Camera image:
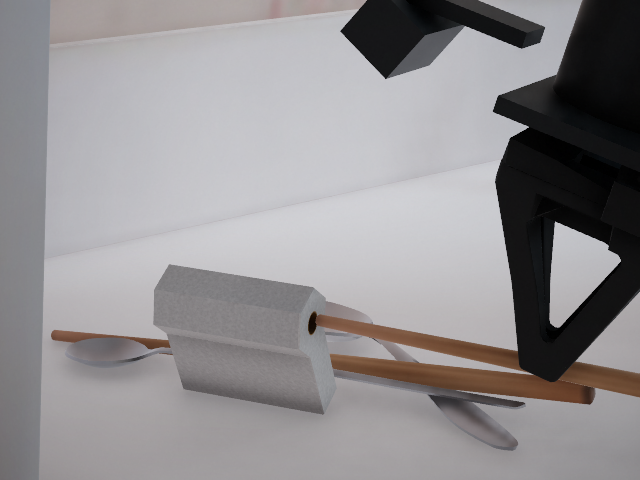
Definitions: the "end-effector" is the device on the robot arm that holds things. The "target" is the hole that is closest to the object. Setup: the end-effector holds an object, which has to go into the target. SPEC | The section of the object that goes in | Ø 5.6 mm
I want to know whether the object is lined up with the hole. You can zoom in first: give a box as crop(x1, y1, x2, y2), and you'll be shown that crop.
crop(280, 260, 380, 360)
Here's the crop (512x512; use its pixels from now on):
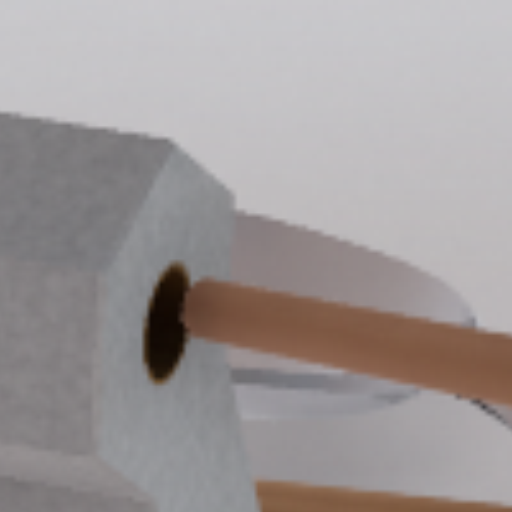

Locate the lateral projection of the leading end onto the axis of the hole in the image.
[188, 327]

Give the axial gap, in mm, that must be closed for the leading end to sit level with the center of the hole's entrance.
1.7 mm

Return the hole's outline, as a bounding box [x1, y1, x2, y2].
[145, 268, 189, 379]

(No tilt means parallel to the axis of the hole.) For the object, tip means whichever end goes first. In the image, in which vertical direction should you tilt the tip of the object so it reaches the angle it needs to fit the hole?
Down

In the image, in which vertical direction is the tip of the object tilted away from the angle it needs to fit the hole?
Up

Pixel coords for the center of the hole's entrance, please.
[167, 323]

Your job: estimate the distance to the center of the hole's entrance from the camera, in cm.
80.7 cm

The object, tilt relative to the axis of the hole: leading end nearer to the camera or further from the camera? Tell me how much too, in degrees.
0°

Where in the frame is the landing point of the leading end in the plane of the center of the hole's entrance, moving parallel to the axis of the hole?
[170, 302]

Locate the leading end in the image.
[191, 305]

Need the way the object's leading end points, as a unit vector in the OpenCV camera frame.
[-0.91, -0.17, 0.37]

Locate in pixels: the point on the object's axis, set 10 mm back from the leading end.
[315, 331]

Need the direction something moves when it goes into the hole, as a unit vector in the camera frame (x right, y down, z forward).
[-0.92, -0.14, 0.37]

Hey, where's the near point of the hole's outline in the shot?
[147, 320]
